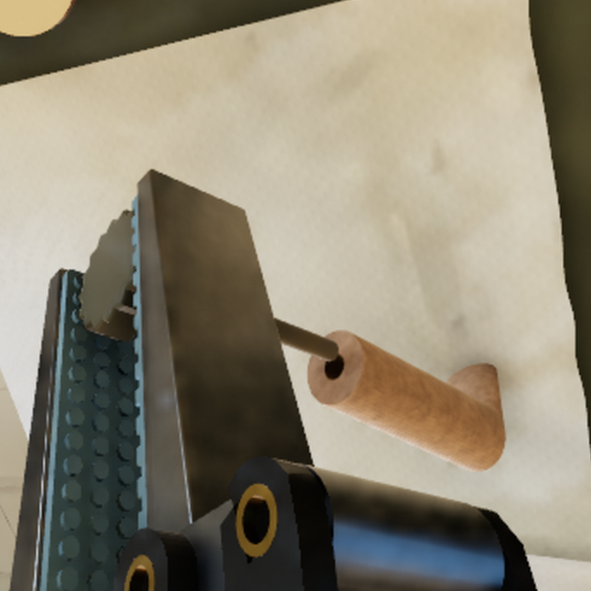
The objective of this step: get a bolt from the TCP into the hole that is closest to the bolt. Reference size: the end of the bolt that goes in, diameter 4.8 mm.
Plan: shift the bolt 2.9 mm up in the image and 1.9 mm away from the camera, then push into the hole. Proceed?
Not yet. That move goes the wrong way. Tilt the bolt's rear end 4.4° up in the image and 2.2° toward the camera, pivoting on its leading end. Move the bolt 2.9 mm down in the image and 1.9 mm away from the camera. Then guide it straight in.
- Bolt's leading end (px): (332, 351)
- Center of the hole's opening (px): (334, 366)
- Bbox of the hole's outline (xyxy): [324, 354, 343, 379]
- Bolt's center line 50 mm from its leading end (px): (151, 282)
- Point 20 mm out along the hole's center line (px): (273, 337)
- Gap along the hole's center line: 4.2 mm
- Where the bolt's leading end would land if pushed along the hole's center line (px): (344, 357)
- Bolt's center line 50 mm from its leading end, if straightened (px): (163, 266)
